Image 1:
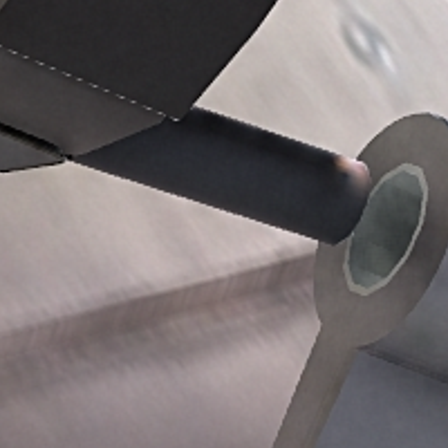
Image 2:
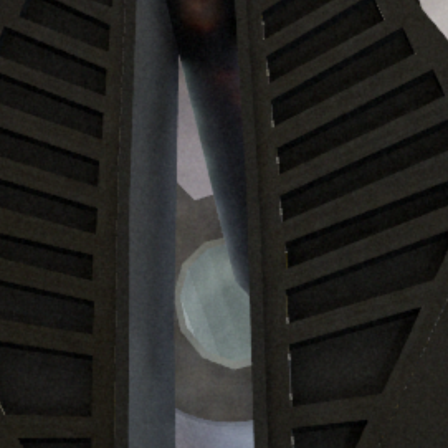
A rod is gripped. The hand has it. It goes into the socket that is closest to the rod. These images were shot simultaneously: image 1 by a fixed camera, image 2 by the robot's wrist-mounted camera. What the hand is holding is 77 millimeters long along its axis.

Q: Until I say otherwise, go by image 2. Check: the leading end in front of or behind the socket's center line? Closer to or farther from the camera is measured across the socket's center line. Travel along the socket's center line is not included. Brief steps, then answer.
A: Image 2: leading end at [268, 269], socket at [233, 300]
Image 1: leading end at [354, 206], socket at [385, 229]
Let g be the gap along the axis, d the offset away from image 2's camera, and s the offset to the right in image 2
s ≈ 5.8 mm
In image 2 it looks 2.2 mm out along the axis: 0.43 g + 0.9 d - 0.03 s = 2.2
In image 1 it looks 4.8 mm out along the axis: 0.86 g + 0.23 d + 0.45 s = 4.8
Solving: g = 2.1 mm, d = 1.6 mm
So: Behind
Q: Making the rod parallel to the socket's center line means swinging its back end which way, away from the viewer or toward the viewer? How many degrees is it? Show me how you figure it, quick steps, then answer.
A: Leading end at [268, 269]
50 mm back along its center line: [217, 32]
If it were straight, that would be at [212, 66]
The difference has a component of 32.3 px away from the viewer
At about 7.44 px/mm, that's 32.3 / 7.44 = 4.3 mm
Its back end leans asin(4.3 / 50) = 5° that way, so its leading end points toward the viewer
So: Toward, 5°
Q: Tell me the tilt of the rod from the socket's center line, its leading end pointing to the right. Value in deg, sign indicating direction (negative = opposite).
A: -2
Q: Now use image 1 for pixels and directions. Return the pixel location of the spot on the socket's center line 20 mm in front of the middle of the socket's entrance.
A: [256, 177]
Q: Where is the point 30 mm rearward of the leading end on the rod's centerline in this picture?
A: [149, 138]
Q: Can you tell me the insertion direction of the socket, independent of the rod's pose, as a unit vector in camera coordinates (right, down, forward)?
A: [0.82, 0.33, 0.47]
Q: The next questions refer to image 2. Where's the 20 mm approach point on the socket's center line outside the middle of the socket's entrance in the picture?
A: [211, 230]
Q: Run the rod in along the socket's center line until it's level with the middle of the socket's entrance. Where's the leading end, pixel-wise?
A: [271, 276]
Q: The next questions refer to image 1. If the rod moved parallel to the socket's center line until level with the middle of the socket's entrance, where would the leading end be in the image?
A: [367, 211]
